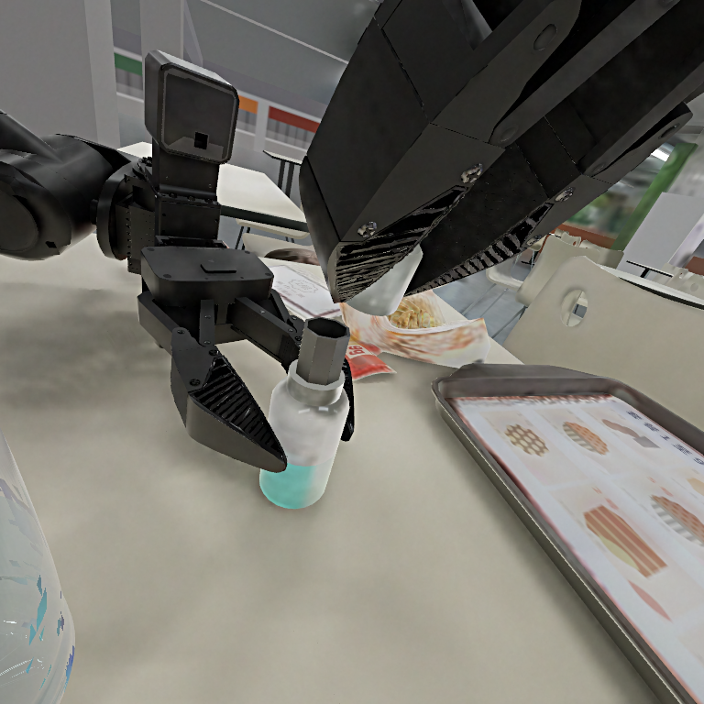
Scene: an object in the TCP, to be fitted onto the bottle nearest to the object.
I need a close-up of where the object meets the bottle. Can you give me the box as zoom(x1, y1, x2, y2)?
zoom(280, 270, 440, 430)
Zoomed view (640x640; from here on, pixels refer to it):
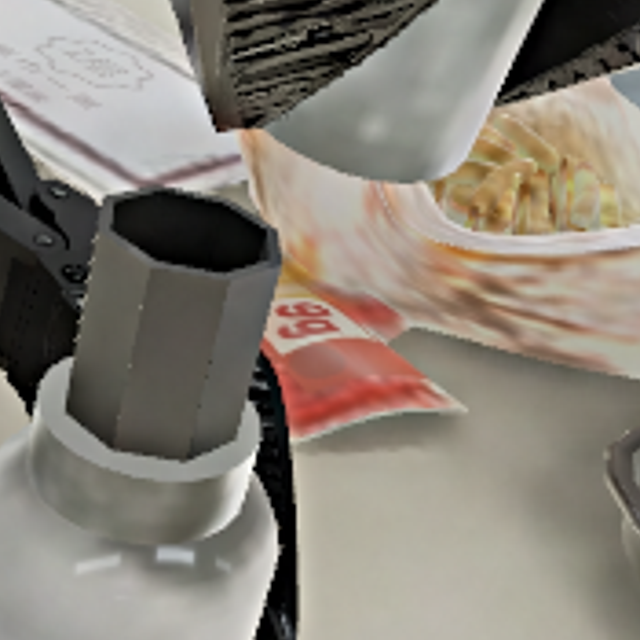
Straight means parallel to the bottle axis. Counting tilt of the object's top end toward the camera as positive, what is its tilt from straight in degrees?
11°
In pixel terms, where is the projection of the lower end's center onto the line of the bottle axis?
(224, 77)
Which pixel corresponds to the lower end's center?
(350, 102)
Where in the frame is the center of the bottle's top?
(190, 229)
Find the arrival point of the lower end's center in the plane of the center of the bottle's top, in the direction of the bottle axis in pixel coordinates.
(310, 249)
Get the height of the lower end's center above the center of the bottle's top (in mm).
18 mm
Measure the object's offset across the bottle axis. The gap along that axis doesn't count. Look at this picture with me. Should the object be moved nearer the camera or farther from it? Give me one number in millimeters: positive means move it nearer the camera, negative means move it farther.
+3 mm
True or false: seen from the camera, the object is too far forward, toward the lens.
False
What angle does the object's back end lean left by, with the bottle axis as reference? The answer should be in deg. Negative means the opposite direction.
-5
